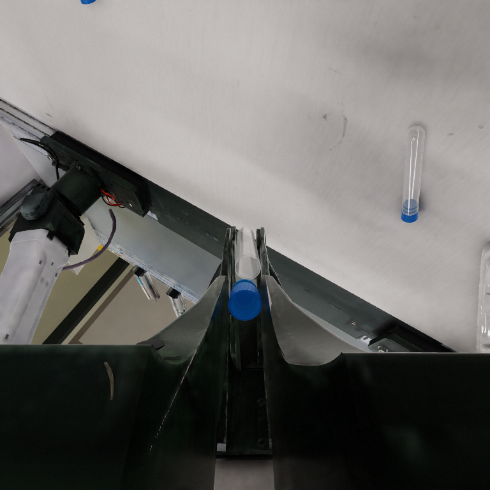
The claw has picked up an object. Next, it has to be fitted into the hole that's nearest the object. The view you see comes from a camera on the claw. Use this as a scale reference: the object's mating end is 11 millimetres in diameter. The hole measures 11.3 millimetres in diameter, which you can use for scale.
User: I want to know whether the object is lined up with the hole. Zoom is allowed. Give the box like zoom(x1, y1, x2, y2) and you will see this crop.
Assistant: zoom(190, 240, 290, 340)
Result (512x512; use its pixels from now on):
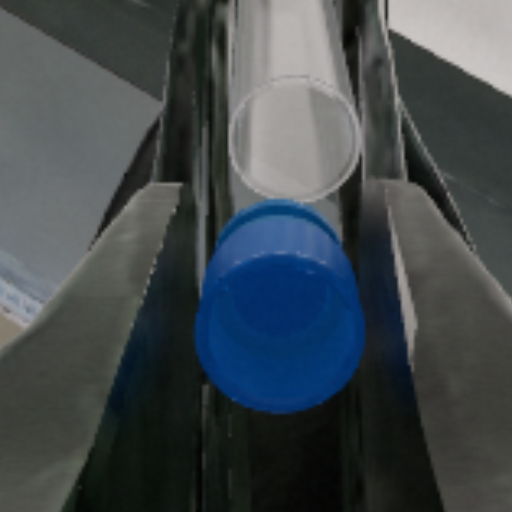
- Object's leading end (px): (278, 254)
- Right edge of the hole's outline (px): (357, 137)
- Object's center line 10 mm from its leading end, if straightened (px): (280, 300)
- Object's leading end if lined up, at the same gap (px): (297, 181)
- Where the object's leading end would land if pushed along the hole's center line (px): (277, 208)

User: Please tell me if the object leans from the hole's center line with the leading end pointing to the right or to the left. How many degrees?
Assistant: 0°

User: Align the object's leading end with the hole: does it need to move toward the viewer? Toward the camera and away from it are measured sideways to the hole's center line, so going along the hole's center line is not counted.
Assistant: Yes

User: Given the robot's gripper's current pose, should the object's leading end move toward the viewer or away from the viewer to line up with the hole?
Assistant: Toward
